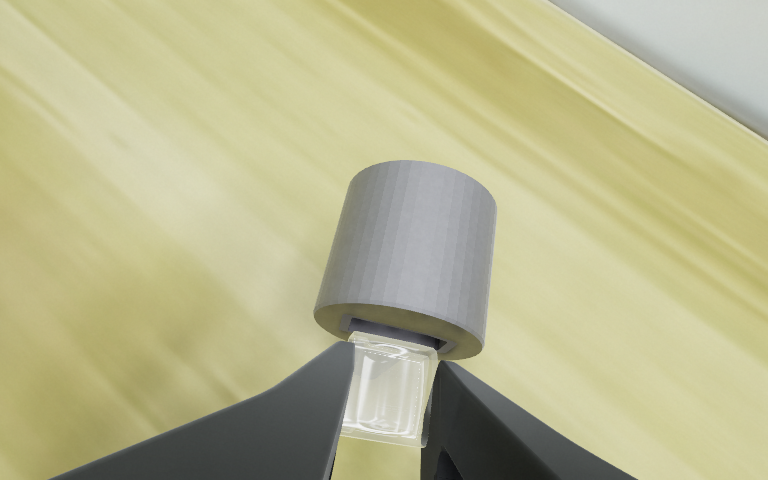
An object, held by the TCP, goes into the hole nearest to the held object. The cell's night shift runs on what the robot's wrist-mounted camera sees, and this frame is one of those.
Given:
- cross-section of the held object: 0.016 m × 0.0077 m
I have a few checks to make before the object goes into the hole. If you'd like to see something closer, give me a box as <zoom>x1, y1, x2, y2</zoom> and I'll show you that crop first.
<zoom>300, 260, 520, 480</zoom>
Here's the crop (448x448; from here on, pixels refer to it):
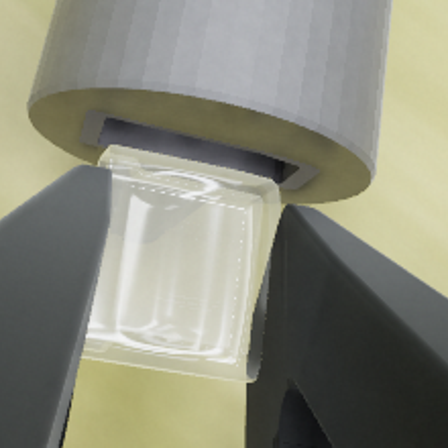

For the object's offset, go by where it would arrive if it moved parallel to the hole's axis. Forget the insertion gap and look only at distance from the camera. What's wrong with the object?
Too close to the camera.

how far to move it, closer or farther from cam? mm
farther, 2 mm
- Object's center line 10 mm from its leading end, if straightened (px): (167, 282)
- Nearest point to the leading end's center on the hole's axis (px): (193, 171)
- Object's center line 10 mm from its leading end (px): (173, 283)

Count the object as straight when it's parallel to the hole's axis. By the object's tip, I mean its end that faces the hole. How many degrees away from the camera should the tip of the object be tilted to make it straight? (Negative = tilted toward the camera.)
2°
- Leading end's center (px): (189, 166)
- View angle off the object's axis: 77°

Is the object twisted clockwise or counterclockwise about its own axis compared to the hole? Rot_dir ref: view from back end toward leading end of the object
Clockwise

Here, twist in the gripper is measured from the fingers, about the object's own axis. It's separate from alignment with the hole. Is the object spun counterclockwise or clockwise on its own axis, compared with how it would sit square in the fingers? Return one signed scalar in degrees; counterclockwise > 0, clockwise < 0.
-6
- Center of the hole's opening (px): (196, 153)
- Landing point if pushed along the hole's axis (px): (193, 148)

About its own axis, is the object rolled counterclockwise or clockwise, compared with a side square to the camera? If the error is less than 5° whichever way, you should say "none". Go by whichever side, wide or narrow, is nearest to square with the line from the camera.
Clockwise

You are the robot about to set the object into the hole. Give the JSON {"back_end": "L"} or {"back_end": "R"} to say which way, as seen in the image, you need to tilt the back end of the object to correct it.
{"back_end": "L"}

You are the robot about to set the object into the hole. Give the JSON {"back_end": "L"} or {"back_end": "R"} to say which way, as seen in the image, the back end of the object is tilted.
{"back_end": "R"}
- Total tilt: 3°
